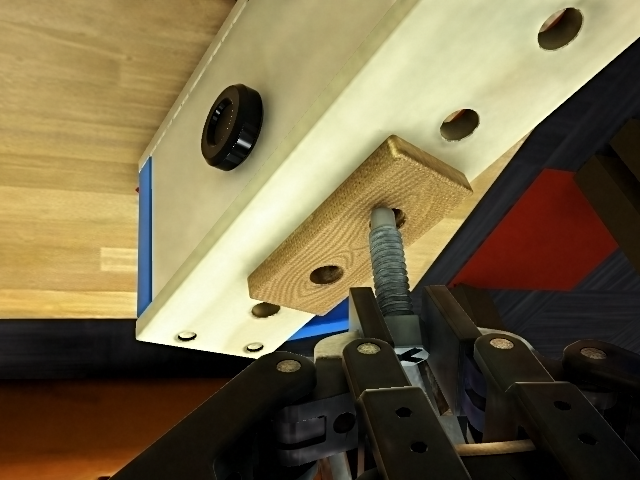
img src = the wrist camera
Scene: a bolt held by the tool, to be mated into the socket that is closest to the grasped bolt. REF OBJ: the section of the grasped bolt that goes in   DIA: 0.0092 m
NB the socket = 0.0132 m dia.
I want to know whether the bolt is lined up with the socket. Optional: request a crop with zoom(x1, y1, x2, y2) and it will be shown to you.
zoom(300, 120, 480, 300)
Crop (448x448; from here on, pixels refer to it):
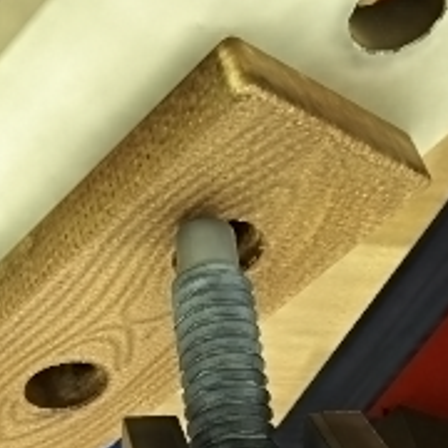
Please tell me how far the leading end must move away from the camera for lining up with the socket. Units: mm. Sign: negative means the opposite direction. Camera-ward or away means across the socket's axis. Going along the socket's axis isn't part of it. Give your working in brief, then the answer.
Leading end at (203, 232), socket at (218, 252)
Gap along the axis ≈ 2.9 mm
Pushed straight in, it lands at (198, 217)
Its miss has a component of 39.8 px nearer to the camera
Scale that way ≈ 4.29 px/mm
Offset = 39.8 / 4.29 = 9.3 mm
Final answer: 9.3
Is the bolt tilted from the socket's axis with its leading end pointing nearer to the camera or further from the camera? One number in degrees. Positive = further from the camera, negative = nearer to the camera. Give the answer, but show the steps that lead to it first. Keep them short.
If it were straight, the bolt would be seen about 52° from end-on
It's seen about 56° from end-on
Its rear end leans 56 - 52 = 4° further from the camera, so its leading end points nearer to the camera
Final answer: -4
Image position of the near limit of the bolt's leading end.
(197, 216)
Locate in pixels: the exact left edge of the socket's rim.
(175, 267)
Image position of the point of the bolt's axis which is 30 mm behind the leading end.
(230, 424)
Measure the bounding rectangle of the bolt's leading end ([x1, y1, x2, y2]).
[173, 215, 233, 249]
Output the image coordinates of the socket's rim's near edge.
(209, 226)
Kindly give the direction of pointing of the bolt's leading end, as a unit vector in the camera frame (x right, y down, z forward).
[-0.05, -0.85, 0.53]
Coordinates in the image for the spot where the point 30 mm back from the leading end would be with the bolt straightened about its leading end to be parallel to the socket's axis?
(265, 408)
